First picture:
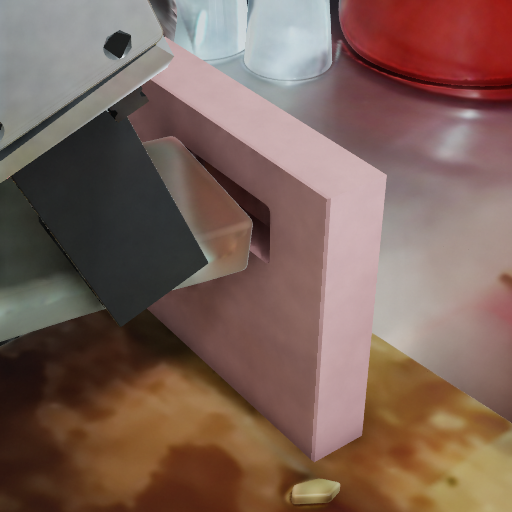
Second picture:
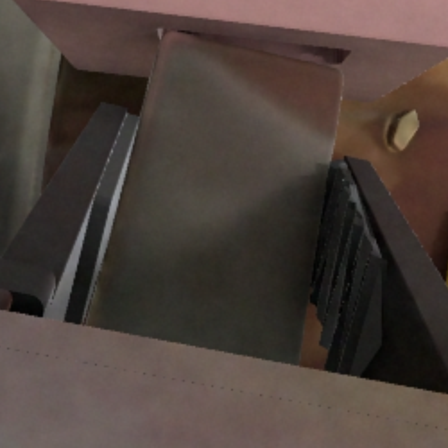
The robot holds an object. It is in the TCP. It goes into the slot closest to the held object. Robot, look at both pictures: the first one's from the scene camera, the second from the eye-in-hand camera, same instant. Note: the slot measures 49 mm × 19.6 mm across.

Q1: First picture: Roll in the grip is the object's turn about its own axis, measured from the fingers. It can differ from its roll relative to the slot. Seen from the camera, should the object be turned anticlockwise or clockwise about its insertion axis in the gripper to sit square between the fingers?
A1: Anticlockwise
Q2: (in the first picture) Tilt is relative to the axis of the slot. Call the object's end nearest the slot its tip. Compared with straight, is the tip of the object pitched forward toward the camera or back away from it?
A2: The tip is pitched forward toward the camera.
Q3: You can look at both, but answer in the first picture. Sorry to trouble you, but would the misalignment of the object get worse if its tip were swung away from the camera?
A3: No
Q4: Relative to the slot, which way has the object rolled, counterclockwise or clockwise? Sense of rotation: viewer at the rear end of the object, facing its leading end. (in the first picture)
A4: Clockwise
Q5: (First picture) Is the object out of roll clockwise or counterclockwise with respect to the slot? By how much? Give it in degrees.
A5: 7 degrees clockwise
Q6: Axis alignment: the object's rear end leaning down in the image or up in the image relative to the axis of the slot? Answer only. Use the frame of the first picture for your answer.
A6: Up
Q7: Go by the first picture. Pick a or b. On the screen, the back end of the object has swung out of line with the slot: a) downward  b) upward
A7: b
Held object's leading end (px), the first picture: (212, 200)
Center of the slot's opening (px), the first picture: (219, 199)
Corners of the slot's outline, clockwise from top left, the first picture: (172, 136), (270, 208), (269, 265), (173, 191)
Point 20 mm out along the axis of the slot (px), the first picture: (162, 221)
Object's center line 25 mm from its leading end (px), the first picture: (136, 220)
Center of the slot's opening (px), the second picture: (253, 47)
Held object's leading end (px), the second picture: (251, 55)
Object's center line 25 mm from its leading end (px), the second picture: (231, 154)
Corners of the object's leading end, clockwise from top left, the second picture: (167, 24), (347, 68), (326, 81), (161, 41)
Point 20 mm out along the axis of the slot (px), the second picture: (244, 126)
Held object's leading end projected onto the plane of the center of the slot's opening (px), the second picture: (252, 46)
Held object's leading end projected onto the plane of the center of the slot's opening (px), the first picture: (218, 197)
